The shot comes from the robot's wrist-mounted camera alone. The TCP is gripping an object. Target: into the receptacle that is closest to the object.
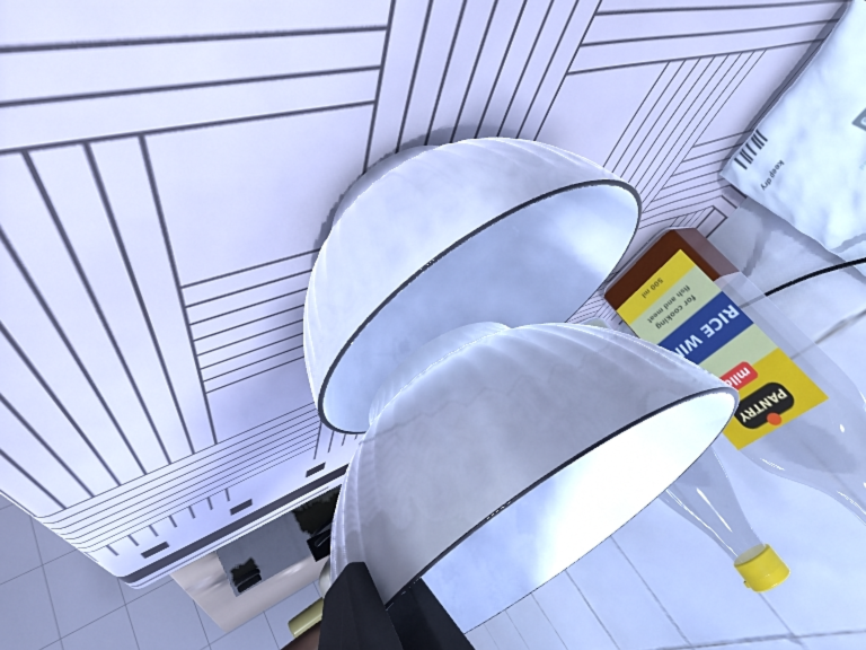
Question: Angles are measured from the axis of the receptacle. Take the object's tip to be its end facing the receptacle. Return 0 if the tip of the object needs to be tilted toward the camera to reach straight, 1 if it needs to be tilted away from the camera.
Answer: 0
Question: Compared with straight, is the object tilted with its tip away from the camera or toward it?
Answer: It's tilted with its tip away from the camera.
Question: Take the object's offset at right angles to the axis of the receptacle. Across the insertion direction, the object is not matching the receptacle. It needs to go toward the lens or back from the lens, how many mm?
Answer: Toward the lens, 3.5 mm.
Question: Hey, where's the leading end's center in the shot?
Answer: (446, 385)
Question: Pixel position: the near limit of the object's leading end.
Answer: (415, 350)
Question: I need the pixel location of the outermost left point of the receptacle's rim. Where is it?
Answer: (341, 430)
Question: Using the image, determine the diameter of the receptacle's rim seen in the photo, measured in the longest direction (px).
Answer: 378
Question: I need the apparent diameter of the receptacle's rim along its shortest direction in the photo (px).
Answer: 126
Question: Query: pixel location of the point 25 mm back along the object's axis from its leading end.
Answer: (490, 448)
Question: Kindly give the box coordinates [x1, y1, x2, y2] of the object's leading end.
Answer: [368, 320, 518, 441]
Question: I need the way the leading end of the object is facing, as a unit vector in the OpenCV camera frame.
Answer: [-0.49, -0.67, 0.56]
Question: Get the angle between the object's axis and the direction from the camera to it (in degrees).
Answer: 62
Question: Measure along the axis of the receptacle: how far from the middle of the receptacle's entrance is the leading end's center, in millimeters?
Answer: 6.6 mm
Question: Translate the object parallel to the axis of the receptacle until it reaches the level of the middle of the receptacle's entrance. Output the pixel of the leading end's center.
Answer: (436, 369)
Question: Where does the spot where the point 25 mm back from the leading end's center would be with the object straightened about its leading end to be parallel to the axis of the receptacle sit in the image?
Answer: (491, 453)
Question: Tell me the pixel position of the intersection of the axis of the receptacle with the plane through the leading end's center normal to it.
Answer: (500, 344)
